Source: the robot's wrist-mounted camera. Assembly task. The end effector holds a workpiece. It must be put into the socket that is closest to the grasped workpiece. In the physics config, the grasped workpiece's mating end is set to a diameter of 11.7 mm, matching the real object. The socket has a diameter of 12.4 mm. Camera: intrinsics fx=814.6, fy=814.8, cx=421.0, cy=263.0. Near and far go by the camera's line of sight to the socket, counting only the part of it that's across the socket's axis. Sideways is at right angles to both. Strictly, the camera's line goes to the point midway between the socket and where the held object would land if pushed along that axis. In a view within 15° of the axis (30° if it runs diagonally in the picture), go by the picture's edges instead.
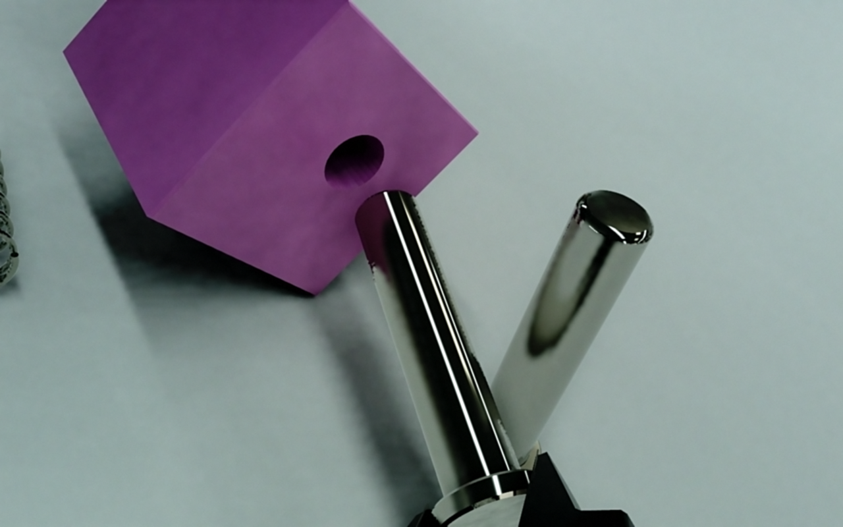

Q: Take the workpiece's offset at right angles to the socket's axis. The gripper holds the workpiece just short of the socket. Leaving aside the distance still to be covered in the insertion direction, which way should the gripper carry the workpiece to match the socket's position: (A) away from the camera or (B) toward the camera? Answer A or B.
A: B
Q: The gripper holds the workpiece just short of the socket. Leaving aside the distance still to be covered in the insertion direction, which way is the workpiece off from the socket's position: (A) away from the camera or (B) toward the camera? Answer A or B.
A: A
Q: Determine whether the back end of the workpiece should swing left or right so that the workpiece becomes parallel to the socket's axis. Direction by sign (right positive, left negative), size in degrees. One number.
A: 14
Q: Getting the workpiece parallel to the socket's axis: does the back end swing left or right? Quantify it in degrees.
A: Right, 14°
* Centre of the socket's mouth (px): [354, 163]
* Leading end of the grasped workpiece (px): [385, 208]
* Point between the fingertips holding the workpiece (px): [490, 494]
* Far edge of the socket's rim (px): [368, 180]
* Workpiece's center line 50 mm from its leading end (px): [475, 464]
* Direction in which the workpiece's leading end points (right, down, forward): [-0.29, -0.78, 0.56]
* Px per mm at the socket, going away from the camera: 3.7
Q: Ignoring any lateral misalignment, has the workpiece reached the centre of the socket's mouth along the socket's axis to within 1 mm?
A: No
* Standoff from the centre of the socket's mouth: 11 mm
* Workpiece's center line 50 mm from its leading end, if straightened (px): [551, 421]
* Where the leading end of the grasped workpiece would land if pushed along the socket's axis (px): [356, 172]
